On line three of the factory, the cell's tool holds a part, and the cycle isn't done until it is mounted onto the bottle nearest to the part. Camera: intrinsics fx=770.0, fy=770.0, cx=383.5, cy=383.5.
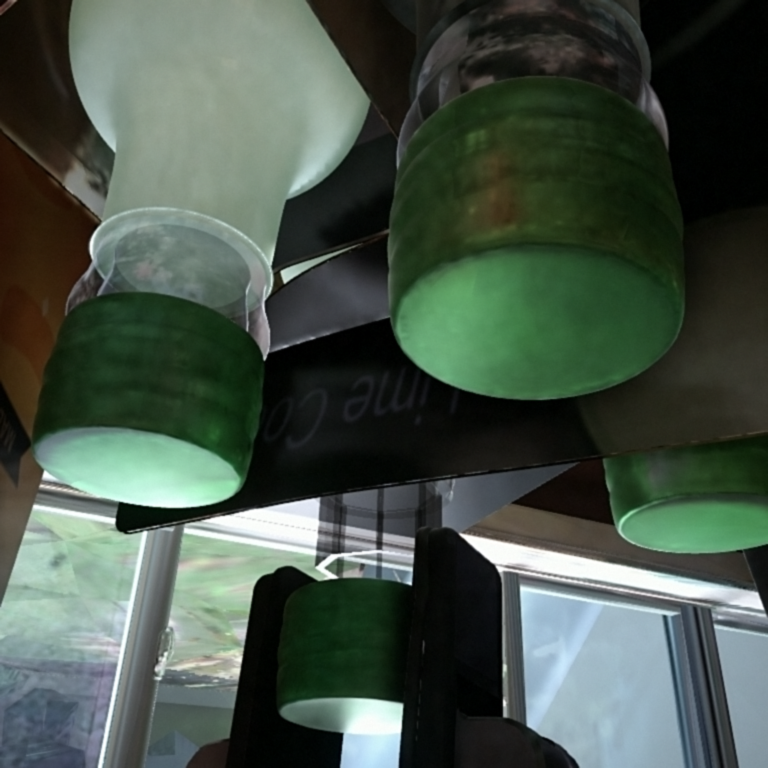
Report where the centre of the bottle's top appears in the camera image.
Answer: (378,570)
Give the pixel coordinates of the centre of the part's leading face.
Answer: (364,604)
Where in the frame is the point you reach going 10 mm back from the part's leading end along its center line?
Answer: (361,666)
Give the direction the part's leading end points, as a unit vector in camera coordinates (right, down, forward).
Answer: [0.03, -0.81, 0.59]
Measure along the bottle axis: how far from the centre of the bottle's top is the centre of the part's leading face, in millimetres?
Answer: 5.6 mm
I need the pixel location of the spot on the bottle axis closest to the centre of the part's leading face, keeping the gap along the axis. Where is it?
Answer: (377,604)
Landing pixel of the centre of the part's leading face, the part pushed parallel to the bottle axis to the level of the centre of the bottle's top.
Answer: (365,570)
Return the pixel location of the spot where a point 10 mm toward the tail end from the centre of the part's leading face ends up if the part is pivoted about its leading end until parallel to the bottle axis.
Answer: (361,668)
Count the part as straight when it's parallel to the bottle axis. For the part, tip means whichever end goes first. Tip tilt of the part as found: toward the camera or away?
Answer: As found, the tip is tilted 6° away from the camera.
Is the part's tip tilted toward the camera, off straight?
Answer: No.
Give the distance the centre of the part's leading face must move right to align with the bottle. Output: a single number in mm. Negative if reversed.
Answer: 2.1
